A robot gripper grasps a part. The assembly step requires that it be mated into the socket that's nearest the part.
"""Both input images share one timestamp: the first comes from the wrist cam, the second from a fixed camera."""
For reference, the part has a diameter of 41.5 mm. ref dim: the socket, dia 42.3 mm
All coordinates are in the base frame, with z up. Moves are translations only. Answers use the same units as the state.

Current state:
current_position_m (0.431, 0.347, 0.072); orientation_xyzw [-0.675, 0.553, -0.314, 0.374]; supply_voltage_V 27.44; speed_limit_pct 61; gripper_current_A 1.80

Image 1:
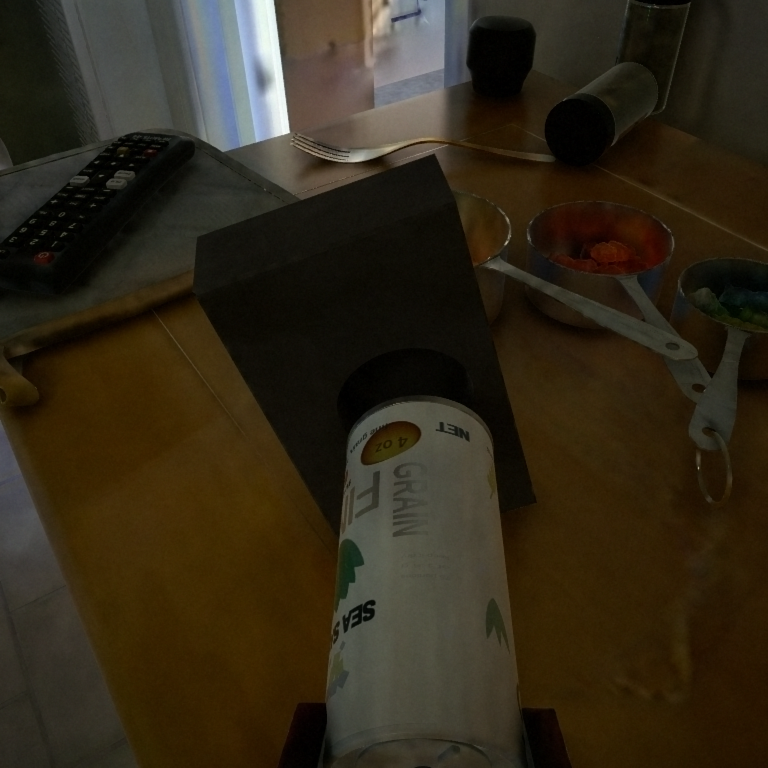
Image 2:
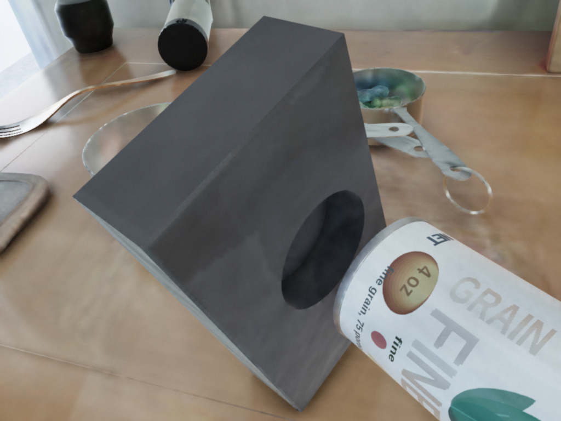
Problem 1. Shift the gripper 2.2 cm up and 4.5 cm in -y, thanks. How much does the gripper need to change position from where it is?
(0.000, -0.045, 0.022)
